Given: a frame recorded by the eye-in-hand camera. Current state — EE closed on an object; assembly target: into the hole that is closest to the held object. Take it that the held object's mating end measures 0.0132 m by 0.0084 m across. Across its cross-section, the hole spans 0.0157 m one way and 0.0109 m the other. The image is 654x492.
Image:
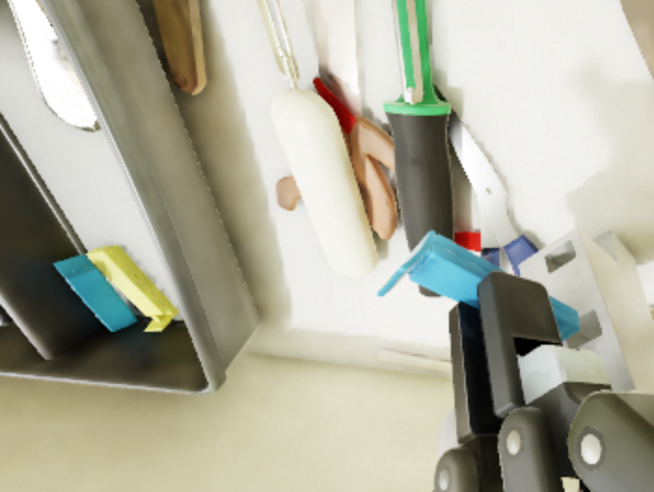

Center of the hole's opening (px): [582, 330]
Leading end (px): [566, 329]
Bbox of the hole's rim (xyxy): [562, 308, 603, 352]
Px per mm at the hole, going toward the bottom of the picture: 2.6
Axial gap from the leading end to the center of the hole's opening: 15 mm
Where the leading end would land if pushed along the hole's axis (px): [588, 340]
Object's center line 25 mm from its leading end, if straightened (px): [520, 306]

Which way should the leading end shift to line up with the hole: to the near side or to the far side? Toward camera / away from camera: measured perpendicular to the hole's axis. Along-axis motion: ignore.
Far side

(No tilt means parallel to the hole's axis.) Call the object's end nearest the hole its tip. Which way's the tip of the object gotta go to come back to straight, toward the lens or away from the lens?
Away

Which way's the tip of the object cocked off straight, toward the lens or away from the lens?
Toward

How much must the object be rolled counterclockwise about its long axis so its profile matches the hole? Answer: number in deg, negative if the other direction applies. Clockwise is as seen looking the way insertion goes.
+1

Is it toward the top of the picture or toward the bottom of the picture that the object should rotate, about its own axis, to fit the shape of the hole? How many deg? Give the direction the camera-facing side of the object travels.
1 degree up
